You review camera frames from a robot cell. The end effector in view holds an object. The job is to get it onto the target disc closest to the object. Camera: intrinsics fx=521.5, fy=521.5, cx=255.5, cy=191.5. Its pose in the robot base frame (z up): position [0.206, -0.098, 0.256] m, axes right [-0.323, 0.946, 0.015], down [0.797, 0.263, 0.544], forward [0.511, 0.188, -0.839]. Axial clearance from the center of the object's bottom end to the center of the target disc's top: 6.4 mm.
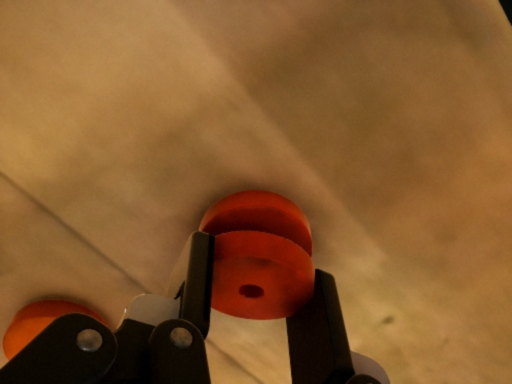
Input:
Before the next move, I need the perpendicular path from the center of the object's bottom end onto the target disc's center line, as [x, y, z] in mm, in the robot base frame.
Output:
[0.1, 0.2, 0.0]
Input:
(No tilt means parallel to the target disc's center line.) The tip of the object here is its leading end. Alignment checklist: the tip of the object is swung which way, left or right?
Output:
right
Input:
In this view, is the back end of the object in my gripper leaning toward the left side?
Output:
Yes
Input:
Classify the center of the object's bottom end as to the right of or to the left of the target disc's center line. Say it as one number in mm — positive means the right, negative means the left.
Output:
-0.2
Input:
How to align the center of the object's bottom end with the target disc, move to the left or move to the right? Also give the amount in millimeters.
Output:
right, 0.2 mm
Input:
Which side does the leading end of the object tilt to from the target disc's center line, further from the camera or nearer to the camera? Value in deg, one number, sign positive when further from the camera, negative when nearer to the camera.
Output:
-16
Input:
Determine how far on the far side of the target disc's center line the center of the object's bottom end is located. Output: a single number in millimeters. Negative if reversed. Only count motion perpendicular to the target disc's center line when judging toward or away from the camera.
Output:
-0.2
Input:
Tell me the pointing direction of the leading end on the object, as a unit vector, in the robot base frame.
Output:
[-0.30, 0.02, -0.95]
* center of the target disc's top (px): [254, 252]
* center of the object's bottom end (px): [254, 265]
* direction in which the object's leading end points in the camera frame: [0.10, -0.75, 0.65]
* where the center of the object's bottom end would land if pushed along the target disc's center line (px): [254, 252]
